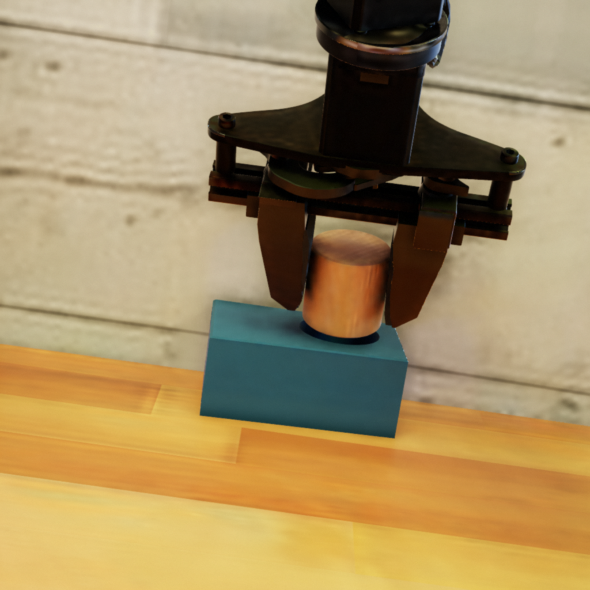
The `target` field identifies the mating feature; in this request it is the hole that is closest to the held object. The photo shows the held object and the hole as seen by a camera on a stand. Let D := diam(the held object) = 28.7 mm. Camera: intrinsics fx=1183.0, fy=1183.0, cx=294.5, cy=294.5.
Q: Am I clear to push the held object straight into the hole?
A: Not yet. Tilt the held object's tail end 12° away from the viewer, pivoting on its bottom. Shift the held object 2.9 mm away from the viewer. Then guide it straight in.
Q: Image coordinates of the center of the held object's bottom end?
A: x=341, y=318
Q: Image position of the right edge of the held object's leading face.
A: x=381, y=324
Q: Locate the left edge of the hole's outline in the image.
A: x=299, y=324
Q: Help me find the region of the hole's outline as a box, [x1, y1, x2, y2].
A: [299, 317, 379, 344]
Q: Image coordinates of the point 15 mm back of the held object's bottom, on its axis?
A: x=346, y=282
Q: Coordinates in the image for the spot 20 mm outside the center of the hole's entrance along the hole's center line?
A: x=347, y=278
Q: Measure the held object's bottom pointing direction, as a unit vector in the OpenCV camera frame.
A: [-0.10, 0.88, 0.47]
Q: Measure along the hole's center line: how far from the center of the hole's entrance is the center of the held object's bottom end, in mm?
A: 5.6 mm
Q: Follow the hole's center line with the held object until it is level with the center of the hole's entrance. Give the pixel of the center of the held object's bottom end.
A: x=339, y=333
